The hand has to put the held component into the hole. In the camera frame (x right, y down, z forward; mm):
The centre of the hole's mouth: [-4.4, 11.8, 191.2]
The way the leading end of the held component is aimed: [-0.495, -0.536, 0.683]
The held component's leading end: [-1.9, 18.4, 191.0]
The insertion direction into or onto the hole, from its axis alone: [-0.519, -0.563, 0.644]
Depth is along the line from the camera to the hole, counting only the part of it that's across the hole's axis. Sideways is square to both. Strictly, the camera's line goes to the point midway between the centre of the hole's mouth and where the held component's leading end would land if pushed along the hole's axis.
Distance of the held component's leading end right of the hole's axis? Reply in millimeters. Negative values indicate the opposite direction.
-2
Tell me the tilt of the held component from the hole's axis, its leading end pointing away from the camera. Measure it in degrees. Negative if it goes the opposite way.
3
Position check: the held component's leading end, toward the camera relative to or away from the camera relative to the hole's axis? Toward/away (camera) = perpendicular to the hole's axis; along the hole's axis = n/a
away
